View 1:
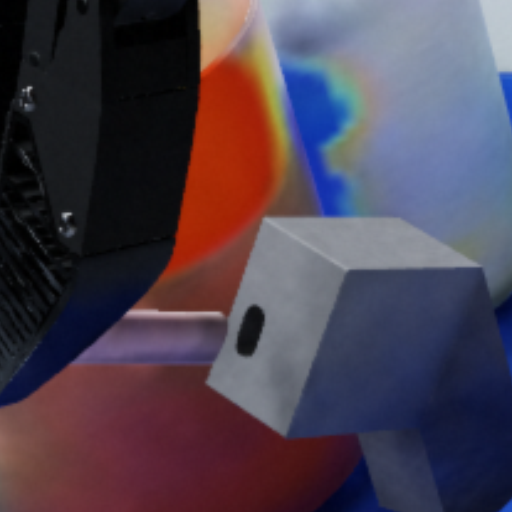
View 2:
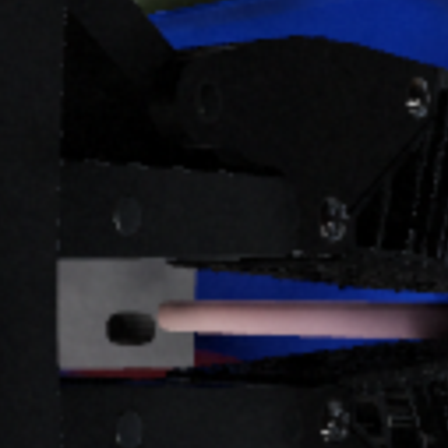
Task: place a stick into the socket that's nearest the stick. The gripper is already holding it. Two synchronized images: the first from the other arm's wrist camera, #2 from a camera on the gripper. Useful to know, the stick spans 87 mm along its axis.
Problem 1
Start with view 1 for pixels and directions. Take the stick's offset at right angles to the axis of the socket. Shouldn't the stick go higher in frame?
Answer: Yes
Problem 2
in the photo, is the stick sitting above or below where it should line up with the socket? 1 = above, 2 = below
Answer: 2
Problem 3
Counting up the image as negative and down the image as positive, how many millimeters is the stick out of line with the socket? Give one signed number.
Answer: +1 mm
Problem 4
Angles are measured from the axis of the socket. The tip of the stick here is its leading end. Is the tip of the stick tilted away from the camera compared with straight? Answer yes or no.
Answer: yes
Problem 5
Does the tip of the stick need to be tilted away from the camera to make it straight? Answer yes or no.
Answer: no
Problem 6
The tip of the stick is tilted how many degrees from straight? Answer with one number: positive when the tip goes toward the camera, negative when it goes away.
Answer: -3°
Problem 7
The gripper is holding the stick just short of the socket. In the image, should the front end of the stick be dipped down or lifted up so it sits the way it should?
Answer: up
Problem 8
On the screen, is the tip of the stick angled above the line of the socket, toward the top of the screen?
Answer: No
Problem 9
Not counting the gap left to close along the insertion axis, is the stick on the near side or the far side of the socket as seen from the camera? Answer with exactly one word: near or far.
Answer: near
